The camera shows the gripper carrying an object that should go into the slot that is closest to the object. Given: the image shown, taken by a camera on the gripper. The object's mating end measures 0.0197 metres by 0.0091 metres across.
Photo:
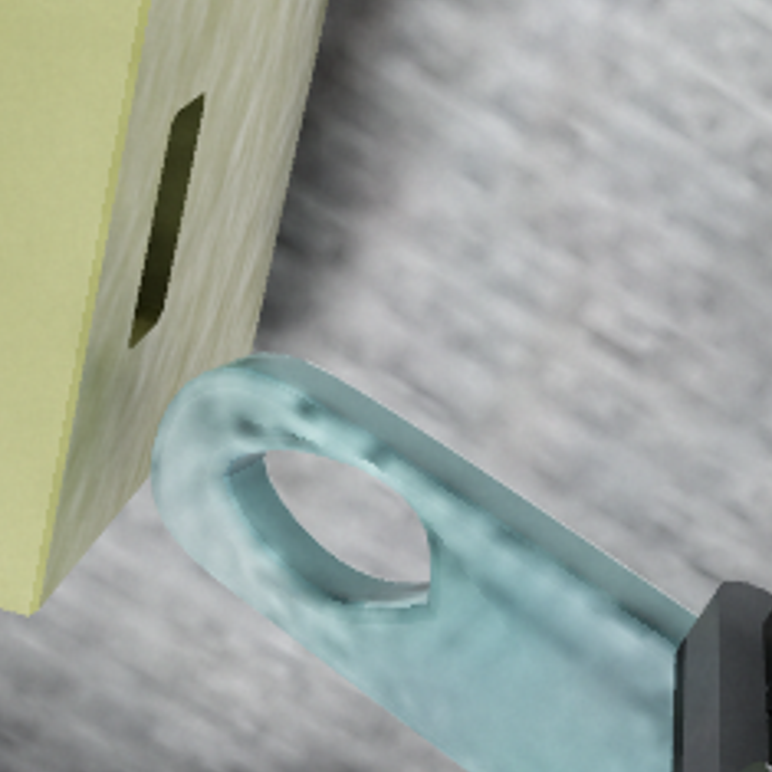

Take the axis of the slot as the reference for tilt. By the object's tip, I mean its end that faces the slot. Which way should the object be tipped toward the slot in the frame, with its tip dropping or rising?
dropping

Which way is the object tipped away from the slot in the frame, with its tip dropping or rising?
rising

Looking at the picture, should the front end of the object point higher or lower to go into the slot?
lower

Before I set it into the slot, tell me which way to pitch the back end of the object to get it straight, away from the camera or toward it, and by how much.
Away from the camera by 7.1°

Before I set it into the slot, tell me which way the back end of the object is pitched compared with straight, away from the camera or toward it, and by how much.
Toward the camera by 7.1°

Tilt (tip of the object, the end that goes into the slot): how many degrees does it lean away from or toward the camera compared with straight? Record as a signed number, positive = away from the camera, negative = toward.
7.1°

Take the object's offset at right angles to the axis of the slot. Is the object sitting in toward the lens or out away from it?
out

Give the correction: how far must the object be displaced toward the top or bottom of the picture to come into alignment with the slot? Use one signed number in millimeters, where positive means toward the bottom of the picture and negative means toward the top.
-14.1 mm

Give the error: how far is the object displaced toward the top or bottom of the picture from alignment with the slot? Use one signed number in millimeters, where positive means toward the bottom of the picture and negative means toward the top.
+14.1 mm

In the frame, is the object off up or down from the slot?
down
